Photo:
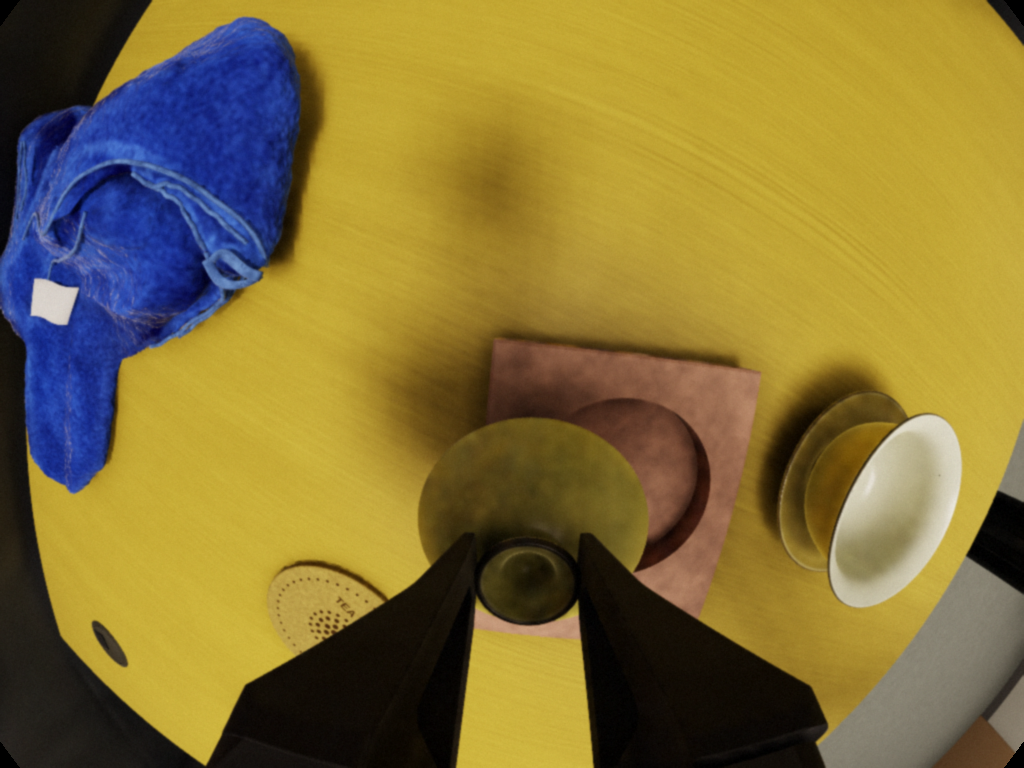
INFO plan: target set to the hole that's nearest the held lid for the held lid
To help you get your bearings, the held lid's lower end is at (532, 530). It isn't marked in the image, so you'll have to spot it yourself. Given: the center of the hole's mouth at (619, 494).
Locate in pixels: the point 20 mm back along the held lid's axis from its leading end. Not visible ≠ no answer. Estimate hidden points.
(529, 561)
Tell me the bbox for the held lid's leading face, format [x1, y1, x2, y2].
[419, 416, 647, 620]
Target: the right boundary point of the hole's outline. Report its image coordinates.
(710, 471)
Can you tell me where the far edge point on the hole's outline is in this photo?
(631, 573)
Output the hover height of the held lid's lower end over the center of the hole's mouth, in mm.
35.0
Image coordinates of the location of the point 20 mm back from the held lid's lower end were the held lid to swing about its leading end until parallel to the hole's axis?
(530, 561)
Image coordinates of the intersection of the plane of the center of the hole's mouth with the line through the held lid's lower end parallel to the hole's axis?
(534, 490)
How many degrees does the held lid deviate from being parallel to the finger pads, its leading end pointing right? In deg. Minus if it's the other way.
3
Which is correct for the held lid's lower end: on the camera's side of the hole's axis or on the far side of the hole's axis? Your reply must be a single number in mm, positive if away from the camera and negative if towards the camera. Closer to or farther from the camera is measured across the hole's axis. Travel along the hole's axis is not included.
-9.2
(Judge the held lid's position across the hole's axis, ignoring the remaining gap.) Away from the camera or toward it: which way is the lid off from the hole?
toward
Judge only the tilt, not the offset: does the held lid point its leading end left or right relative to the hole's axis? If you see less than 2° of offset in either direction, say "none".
none
